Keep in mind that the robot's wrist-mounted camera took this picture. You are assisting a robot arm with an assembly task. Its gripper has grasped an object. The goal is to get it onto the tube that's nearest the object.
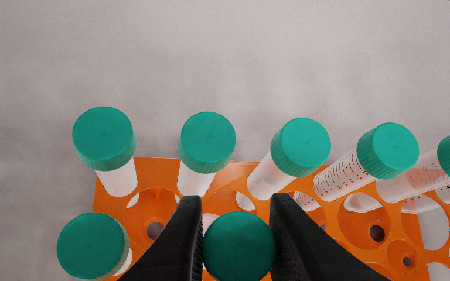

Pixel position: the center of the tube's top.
[208, 238]

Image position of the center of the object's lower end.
[237, 249]

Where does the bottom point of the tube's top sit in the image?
[207, 266]

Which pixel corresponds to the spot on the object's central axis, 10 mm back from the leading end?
[239, 247]

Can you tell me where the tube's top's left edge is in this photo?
[182, 238]

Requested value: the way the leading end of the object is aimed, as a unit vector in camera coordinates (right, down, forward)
[-0.02, 0.32, 0.95]

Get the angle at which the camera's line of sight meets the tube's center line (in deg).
9 deg

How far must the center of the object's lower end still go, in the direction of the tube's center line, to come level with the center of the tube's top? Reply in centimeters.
Unclear from nearly end-on: probably 0.00 to 1.30 cm. A look from the side would help.

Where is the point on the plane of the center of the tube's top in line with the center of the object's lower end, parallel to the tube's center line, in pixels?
[231, 252]

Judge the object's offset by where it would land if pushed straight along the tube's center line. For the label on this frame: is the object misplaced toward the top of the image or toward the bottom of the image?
Bottom

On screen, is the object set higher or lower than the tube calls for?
lower

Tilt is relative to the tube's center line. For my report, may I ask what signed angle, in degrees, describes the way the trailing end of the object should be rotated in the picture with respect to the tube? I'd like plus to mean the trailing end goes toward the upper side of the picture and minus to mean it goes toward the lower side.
+3°

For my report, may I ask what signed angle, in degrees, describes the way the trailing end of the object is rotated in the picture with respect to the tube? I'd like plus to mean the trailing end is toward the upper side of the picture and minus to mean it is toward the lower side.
-3°

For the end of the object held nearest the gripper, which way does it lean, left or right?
left

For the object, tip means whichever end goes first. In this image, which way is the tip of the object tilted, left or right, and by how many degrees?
Right, 8 degrees
